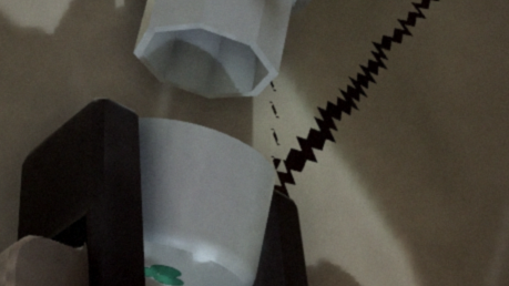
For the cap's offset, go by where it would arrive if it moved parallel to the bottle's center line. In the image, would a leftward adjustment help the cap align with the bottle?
Yes
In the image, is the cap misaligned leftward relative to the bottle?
No
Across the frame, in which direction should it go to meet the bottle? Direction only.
left
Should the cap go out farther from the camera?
No
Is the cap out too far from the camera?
Yes
